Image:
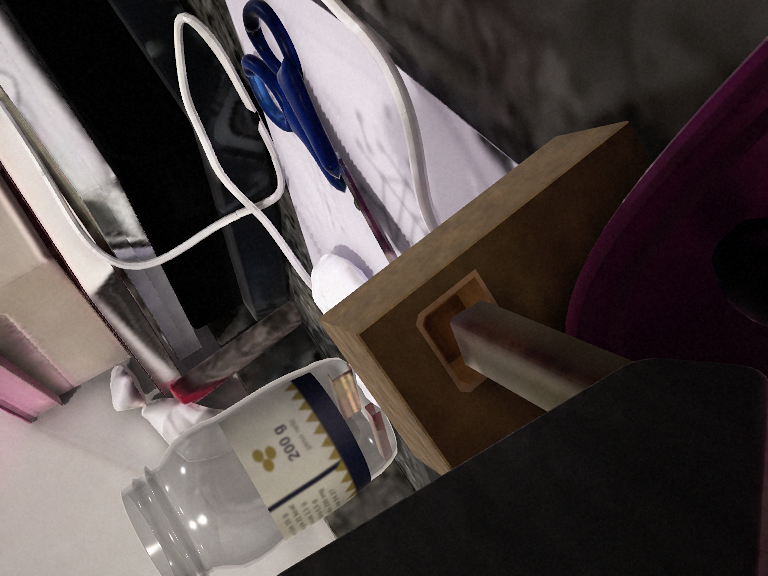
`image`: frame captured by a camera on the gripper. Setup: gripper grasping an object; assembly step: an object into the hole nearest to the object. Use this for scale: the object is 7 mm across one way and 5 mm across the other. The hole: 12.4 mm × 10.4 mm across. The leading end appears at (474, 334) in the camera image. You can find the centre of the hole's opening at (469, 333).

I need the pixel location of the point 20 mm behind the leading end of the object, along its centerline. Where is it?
(581, 386)

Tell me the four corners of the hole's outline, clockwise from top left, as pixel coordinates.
(419, 320), (474, 276), (517, 345), (465, 389)

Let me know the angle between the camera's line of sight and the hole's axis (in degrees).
28.1°

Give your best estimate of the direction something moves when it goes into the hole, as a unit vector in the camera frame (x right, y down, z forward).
[-0.35, -0.07, 0.93]

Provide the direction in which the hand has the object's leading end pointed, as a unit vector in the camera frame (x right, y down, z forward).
[-0.41, -0.20, 0.89]

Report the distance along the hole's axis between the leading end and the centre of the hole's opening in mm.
13.8 mm

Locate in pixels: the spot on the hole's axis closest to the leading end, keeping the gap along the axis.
(520, 346)

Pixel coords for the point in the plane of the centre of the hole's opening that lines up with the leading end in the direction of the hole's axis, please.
(428, 321)

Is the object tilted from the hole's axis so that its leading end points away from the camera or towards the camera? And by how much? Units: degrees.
towards, 6.3°

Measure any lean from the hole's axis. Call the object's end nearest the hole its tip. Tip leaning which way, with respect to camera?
Toward the camera.

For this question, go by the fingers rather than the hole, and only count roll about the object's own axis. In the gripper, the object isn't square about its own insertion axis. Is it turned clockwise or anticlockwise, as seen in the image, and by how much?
clockwise, 7.6°

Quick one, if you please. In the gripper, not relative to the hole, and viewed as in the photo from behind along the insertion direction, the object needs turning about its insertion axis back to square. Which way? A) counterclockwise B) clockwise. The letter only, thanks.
A

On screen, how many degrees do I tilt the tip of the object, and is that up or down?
6.5°, down

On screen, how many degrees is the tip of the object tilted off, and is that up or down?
6.5°, up

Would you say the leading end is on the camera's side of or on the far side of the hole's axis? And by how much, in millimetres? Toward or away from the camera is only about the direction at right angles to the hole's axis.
camera's side, 6.7 mm

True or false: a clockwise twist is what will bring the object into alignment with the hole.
False
